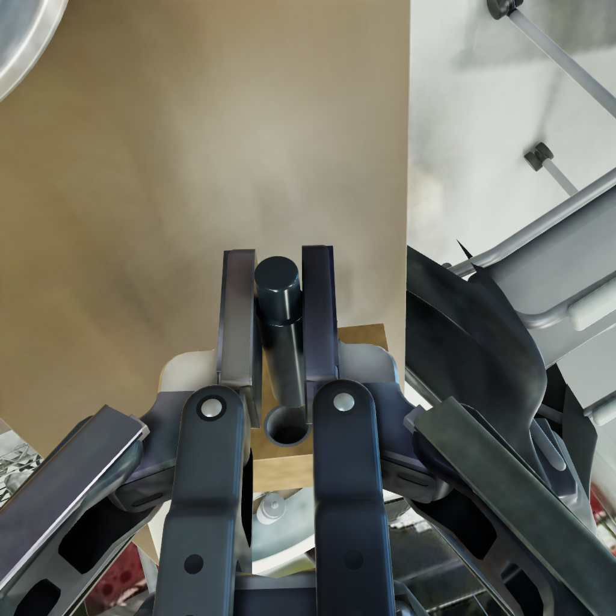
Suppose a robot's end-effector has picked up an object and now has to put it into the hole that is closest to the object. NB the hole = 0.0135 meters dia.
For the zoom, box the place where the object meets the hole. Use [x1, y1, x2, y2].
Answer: [190, 260, 450, 520]
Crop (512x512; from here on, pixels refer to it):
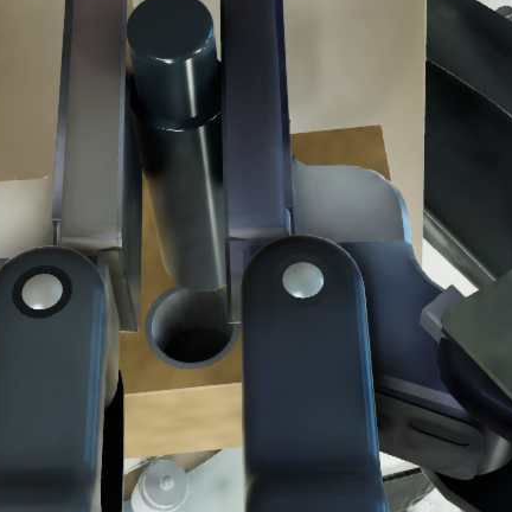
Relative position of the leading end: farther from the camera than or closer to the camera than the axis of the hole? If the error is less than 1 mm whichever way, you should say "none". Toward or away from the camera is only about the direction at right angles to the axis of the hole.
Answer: Closer
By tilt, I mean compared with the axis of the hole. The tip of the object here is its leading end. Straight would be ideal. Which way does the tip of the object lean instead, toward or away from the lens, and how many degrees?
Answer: Away from the lens, 3°
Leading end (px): x=204, y=254
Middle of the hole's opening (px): x=192, y=324
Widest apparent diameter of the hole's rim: 83 px
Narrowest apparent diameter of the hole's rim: 74 px
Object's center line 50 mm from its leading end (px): x=172, y=48
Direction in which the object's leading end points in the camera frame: [0.05, 0.56, 0.83]
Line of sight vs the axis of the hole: 28°
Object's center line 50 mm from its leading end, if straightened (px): x=168, y=27
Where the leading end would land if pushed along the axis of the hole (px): x=219, y=349
